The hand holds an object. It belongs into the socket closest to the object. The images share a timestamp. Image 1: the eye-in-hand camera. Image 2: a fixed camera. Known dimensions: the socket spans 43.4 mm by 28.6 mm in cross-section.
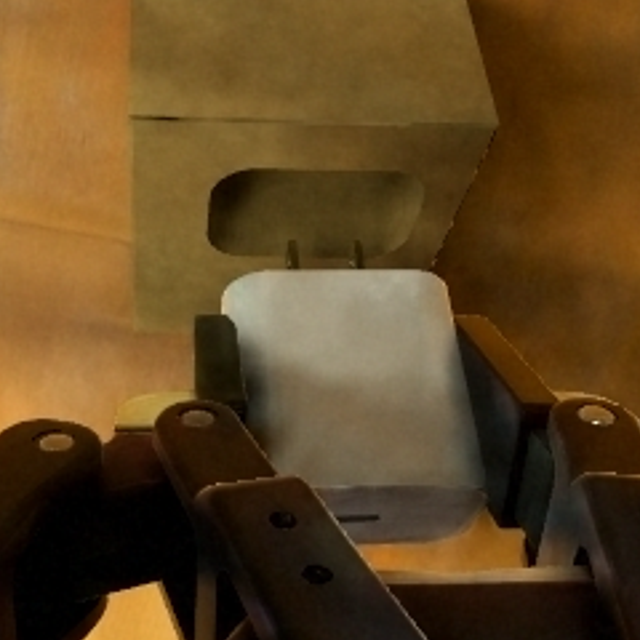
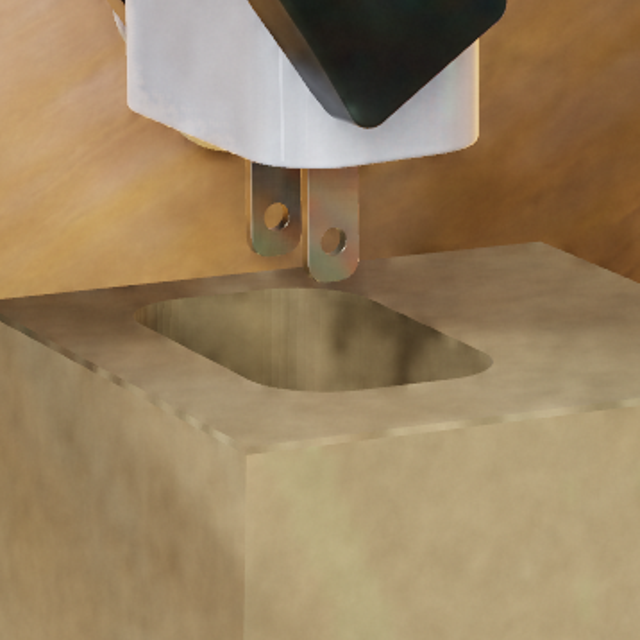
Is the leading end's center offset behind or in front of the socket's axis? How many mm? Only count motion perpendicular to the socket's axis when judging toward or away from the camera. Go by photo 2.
1 mm behind

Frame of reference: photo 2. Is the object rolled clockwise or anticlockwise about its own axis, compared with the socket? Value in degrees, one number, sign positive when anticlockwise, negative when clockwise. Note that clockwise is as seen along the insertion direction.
2

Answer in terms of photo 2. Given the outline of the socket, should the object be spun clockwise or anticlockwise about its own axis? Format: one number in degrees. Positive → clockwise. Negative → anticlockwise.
2

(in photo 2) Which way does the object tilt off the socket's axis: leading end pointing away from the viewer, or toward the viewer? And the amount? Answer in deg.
1° away

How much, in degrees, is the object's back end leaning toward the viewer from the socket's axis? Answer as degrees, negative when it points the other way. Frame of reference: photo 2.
1

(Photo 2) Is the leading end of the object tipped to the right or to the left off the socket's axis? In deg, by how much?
1° right

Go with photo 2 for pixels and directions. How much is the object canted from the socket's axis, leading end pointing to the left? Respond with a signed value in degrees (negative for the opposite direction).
-1

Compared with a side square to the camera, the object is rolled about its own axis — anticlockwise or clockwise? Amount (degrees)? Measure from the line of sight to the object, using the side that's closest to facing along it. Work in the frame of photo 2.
29° anticlockwise
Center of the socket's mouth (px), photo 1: (313, 216)
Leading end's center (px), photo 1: (322, 245)
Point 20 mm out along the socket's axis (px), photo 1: (322, 297)
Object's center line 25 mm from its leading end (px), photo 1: (335, 351)
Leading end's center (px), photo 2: (302, 267)
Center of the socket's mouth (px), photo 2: (310, 337)
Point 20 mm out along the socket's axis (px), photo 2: (313, 158)
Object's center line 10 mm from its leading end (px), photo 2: (301, 177)
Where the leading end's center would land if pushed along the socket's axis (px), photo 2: (301, 336)
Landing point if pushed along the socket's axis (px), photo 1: (318, 214)

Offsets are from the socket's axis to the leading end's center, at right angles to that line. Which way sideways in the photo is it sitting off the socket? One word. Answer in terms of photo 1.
right
